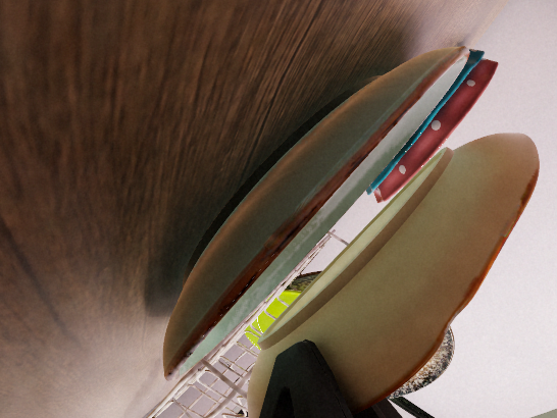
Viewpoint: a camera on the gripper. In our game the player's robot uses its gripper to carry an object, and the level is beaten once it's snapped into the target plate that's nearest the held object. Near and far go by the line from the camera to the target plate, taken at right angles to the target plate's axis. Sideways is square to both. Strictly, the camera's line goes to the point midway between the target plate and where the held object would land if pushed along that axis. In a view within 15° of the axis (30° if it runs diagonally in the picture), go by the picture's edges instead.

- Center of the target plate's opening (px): (326, 224)
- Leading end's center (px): (353, 245)
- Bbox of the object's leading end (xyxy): [256, 146, 446, 342]
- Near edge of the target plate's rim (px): (309, 209)
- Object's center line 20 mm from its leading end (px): (381, 270)
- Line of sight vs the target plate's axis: 87°
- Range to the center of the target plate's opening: 16.9 cm
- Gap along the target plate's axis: 16.7 mm
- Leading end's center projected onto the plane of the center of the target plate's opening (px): (328, 223)
